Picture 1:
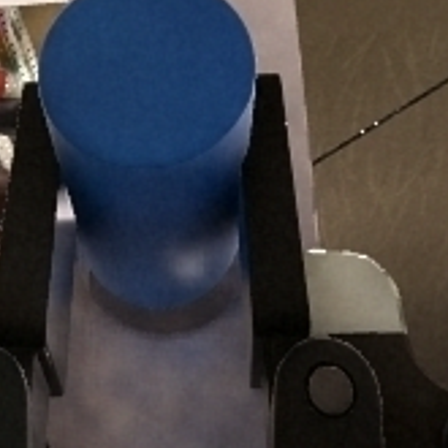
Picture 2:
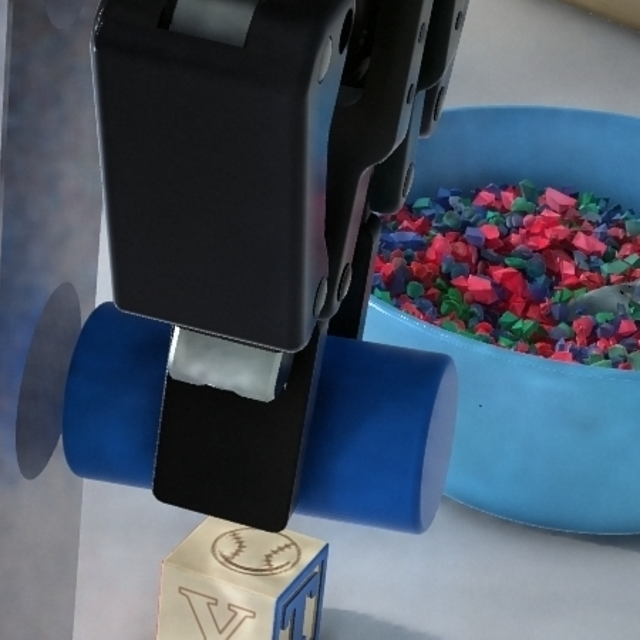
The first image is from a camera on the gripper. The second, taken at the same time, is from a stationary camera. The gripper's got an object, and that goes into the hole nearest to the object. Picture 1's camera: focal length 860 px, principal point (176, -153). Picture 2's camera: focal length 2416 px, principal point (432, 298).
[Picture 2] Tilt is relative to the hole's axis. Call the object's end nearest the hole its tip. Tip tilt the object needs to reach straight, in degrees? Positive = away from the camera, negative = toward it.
-3°
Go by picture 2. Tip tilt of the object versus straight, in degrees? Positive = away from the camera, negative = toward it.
+3°
